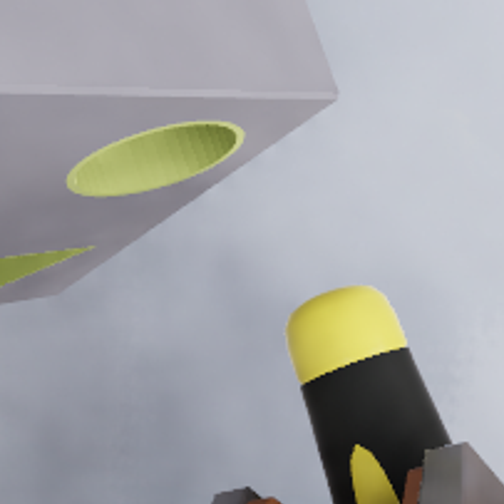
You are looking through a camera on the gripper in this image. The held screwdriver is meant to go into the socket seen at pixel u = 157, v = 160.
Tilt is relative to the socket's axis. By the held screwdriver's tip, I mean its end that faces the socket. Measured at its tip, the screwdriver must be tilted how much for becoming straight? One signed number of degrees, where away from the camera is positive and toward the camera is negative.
-3°

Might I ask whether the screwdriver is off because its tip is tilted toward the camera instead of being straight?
No

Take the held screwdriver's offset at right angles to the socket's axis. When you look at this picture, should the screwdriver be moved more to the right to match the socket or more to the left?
left

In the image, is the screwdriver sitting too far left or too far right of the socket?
Right

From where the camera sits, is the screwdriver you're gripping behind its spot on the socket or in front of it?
Behind
